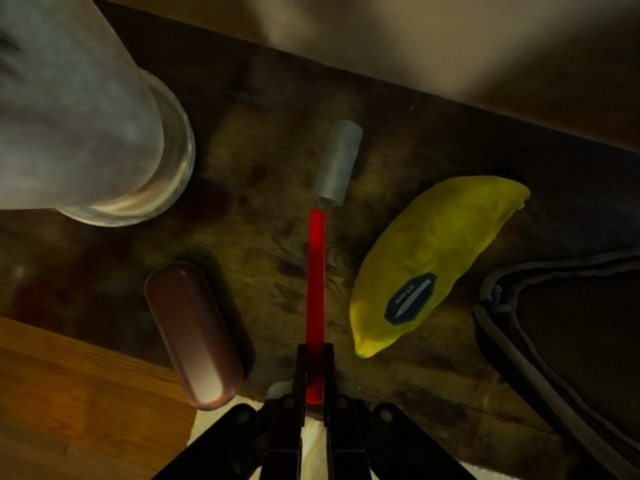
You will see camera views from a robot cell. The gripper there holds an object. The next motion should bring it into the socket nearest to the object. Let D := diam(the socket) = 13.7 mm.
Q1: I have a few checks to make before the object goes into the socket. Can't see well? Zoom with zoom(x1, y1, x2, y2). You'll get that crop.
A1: zoom(270, 170, 370, 270)
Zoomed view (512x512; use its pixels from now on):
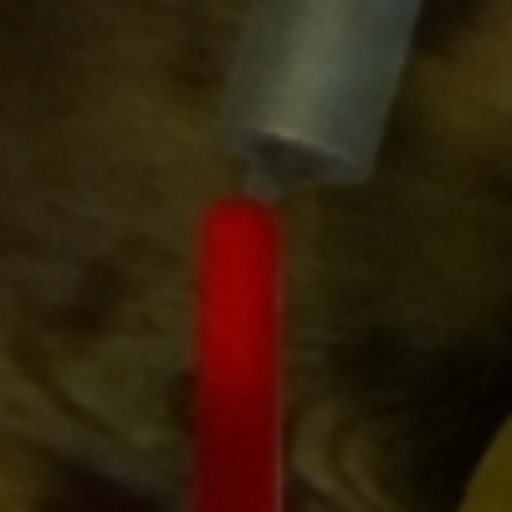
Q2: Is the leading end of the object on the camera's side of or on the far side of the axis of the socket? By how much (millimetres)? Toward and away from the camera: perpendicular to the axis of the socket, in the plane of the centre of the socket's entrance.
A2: Can't tell exactly from this view: somewhere between 8.0 mm to the camera's side and 7.0 mm to the far side. A closer look or another angle would help.
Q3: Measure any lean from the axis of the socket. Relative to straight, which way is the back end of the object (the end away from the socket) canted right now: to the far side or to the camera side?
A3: Camera side
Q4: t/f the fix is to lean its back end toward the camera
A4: false
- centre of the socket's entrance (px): (290, 157)
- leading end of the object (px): (242, 210)
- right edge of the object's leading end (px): (278, 212)
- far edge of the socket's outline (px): (287, 166)
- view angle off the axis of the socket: 77°
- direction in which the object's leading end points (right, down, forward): [0.01, -0.94, 0.33]
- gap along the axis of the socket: 10.0 mm
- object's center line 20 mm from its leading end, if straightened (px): (205, 334)
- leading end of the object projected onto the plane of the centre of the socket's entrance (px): (260, 148)
